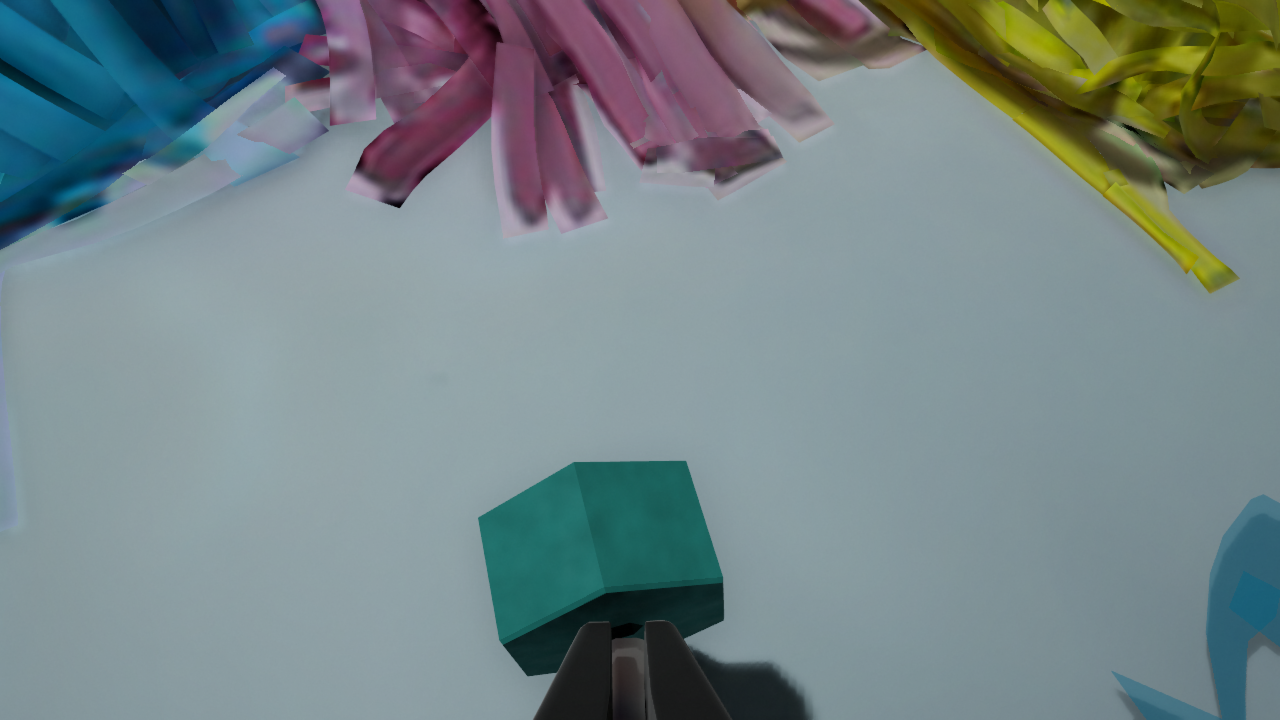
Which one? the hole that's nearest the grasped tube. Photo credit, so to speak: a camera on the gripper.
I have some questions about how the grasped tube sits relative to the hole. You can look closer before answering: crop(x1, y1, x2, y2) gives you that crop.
crop(530, 560, 690, 720)
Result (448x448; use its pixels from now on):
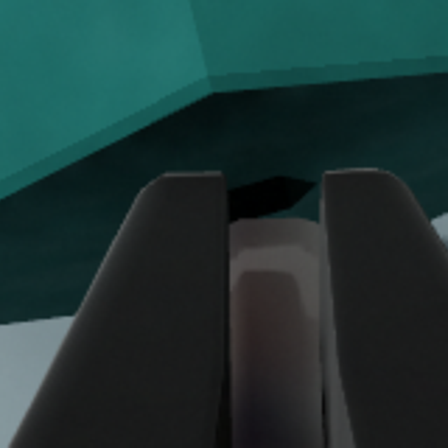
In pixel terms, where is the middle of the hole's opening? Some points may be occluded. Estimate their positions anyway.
[252, 201]
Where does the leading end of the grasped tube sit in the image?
[274, 228]
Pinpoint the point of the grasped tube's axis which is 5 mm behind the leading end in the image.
[275, 351]
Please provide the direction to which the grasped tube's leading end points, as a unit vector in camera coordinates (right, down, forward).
[-0.01, -0.88, 0.47]
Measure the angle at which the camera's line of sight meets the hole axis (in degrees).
73
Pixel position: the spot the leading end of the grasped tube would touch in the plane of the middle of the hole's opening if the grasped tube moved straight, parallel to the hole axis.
[261, 176]
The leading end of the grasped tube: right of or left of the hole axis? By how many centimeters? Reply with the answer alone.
0.06 cm right
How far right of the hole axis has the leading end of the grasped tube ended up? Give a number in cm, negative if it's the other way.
0.06
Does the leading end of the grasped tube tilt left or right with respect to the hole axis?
right
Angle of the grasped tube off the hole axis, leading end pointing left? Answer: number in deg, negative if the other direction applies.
-14
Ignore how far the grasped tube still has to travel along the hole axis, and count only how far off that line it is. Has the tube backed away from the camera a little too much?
No
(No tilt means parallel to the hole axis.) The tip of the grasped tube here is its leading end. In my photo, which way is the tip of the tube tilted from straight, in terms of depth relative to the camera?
Toward the camera
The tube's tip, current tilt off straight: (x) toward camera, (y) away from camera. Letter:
x
